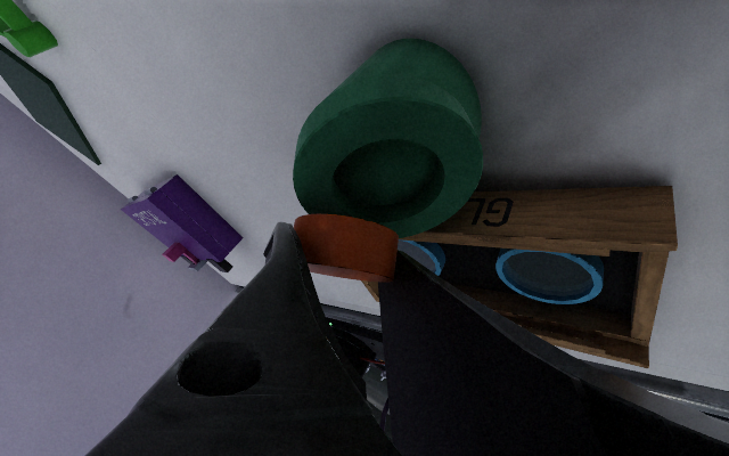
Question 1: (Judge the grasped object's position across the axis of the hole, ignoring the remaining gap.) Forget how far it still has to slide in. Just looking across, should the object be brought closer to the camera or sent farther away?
closer
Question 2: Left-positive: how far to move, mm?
-15.2 mm
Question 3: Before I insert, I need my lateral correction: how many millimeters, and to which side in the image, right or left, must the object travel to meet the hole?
15.2 mm, right
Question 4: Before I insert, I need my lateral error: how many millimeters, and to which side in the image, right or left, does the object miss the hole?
15.2 mm, left
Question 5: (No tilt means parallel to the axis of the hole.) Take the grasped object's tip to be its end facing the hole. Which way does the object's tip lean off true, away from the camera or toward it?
Toward
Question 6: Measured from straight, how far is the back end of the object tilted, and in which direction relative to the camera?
23°, away from the camera
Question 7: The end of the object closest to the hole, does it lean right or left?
It leans right.
